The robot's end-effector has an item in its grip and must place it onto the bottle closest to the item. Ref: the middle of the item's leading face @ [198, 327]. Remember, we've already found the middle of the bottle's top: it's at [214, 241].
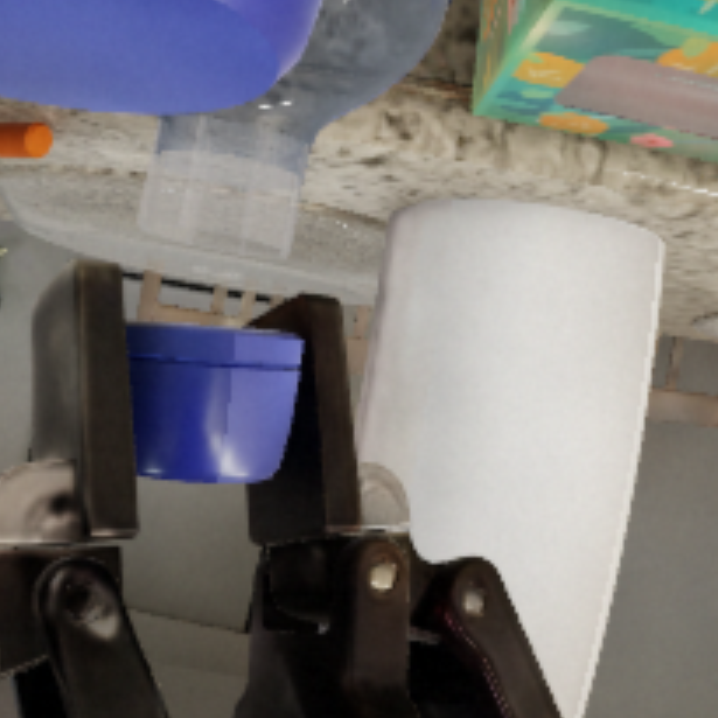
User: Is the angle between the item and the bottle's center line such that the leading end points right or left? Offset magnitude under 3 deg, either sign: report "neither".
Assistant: left
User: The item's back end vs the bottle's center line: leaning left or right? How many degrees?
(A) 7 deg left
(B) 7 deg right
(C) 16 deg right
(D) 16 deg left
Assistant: B
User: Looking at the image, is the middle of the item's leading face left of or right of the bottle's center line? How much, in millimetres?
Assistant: 0.1 mm right
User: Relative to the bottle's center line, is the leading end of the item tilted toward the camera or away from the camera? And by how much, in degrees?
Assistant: 1 deg away
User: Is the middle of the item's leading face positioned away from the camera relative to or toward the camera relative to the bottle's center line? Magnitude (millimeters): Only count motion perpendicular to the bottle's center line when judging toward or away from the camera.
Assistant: Hard to tell from this view: probably between 13.0 mm toward and 7.0 mm away. A closer look or another angle would help.
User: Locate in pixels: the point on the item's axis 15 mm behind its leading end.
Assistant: [190, 426]
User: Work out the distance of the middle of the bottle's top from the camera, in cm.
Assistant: 13.8 cm
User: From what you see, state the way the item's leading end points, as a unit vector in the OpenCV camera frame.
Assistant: [0.07, -0.98, 0.17]
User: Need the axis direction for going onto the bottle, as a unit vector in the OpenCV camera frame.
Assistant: [0.19, -0.97, 0.15]
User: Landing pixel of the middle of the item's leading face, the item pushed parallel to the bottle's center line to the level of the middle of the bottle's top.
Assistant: [215, 235]
